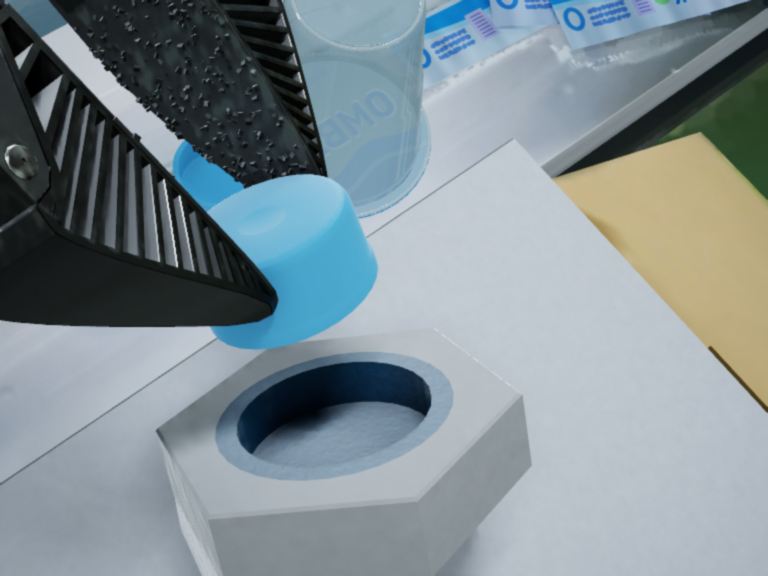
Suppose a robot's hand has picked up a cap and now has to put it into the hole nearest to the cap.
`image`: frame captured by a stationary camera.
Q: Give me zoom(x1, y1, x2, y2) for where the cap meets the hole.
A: zoom(140, 176, 540, 576)
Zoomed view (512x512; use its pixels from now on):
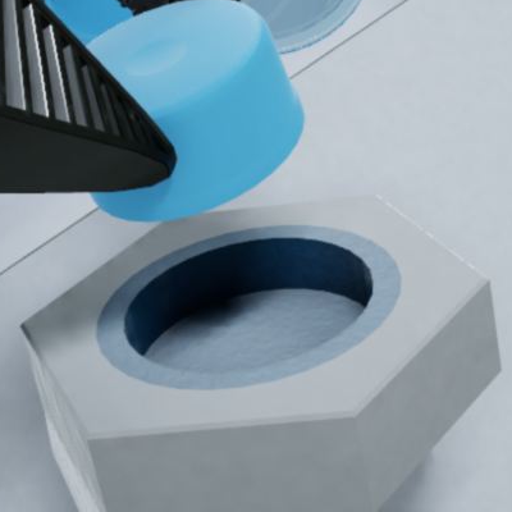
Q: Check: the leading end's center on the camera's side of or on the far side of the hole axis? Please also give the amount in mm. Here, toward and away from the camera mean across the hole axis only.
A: 1 mm to the far side
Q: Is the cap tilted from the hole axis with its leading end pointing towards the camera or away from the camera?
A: Away
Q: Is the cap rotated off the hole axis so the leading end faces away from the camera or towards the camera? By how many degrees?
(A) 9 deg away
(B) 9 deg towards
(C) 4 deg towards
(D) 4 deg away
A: A
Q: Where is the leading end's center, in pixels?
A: [195, 146]
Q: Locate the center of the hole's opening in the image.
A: [248, 300]
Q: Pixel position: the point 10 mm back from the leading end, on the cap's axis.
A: [171, 91]
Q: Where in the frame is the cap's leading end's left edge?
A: [88, 186]
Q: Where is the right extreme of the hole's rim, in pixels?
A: [371, 272]
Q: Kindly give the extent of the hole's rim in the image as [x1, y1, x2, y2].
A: [124, 237, 372, 372]
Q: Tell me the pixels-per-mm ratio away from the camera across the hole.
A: 3.2
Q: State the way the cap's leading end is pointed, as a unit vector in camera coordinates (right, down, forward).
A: [0.30, 0.78, 0.54]
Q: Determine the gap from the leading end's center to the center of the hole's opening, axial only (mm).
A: 26
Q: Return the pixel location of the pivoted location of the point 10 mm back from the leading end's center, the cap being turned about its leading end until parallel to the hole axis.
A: [182, 84]
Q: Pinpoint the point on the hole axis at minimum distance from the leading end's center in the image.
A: [215, 145]
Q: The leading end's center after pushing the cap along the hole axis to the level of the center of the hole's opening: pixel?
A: [229, 300]
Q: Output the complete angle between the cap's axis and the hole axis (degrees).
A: 13
